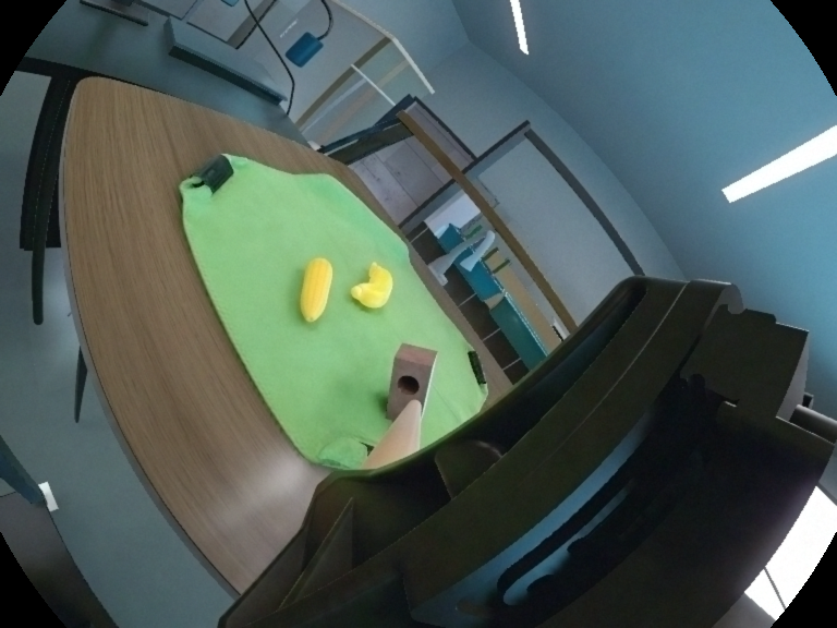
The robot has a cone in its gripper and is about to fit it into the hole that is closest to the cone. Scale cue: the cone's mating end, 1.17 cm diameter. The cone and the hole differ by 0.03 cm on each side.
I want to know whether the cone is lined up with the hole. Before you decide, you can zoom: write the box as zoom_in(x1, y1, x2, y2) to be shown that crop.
zoom_in(330, 320, 480, 470)
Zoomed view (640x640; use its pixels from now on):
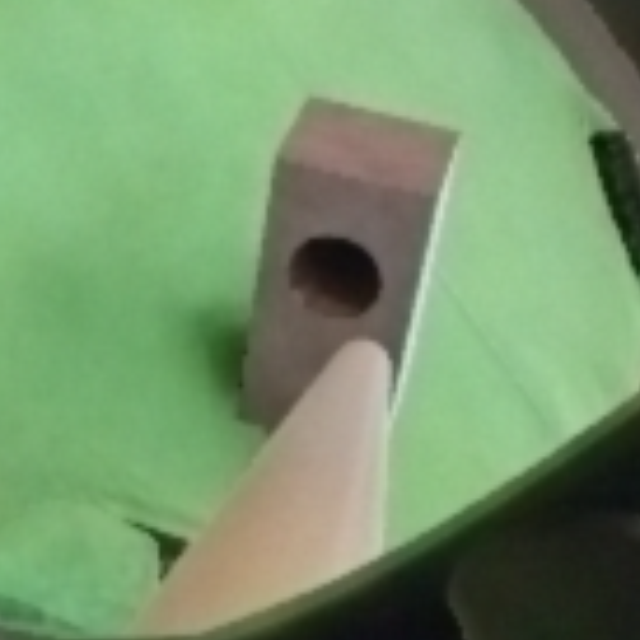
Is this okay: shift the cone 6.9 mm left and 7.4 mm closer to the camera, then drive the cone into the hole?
Not yet. That move goes the wrong way. Tilt the cone's back end 16 deg closer to the camera, pivoting on its leading end. Move the cone 6.9 mm left and 7.4 mm farther from the camera. Then guide it straight in.
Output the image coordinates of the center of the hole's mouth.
[334, 277]
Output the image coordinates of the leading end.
[369, 346]
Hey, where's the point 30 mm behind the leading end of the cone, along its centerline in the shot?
[286, 566]
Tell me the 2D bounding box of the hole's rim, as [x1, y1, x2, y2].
[287, 235, 381, 318]
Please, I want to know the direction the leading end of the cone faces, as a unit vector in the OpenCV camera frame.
[0.27, -0.55, 0.79]
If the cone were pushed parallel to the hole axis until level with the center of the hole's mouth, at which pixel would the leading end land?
[402, 252]
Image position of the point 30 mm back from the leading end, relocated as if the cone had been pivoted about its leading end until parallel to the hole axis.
[306, 520]
